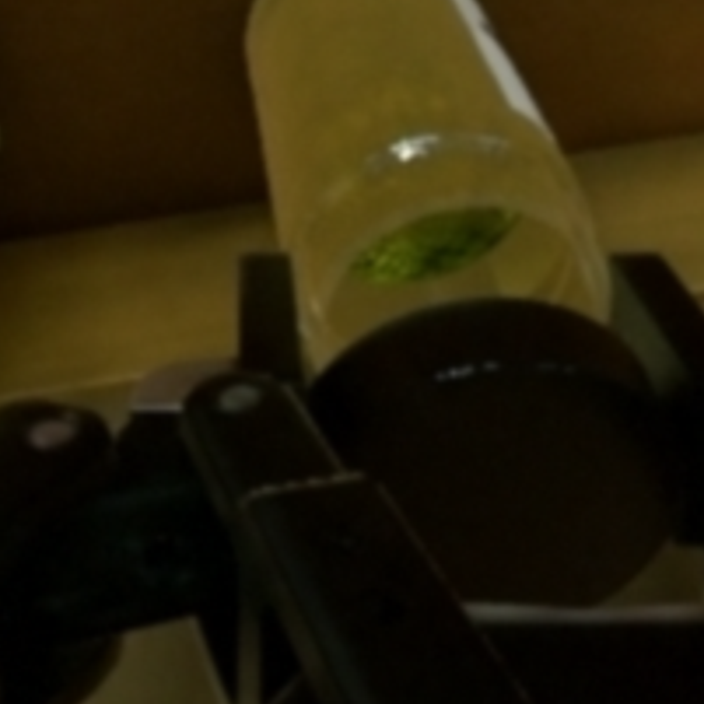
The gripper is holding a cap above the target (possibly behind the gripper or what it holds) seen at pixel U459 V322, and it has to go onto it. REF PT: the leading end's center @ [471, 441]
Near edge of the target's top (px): [420, 201]

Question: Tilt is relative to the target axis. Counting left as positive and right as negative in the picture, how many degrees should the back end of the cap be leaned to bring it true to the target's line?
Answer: -2°

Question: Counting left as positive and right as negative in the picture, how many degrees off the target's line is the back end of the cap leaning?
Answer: 2°

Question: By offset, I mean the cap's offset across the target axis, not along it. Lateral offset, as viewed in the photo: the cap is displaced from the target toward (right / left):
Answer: Left

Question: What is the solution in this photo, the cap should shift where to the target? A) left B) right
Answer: B
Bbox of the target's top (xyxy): [307, 192, 611, 435]

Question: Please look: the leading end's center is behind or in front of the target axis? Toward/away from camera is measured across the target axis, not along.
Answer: Behind

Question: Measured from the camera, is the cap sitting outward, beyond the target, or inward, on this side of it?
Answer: Outward
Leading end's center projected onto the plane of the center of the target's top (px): [448, 369]
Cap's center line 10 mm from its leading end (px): [488, 503]
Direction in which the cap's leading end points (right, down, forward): [-0.04, -0.55, 0.83]
